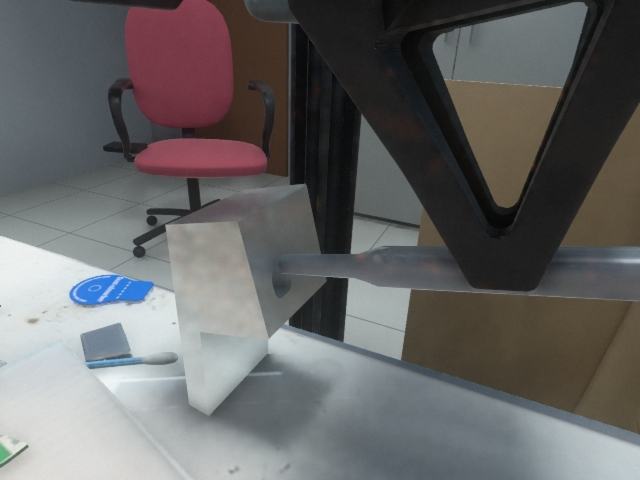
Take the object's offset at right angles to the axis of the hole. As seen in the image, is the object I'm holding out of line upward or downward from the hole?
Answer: upward
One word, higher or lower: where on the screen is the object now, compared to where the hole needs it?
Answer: higher
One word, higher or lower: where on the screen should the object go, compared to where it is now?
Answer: lower
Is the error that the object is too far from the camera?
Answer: No
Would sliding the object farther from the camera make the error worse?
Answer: No
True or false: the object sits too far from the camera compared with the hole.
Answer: False
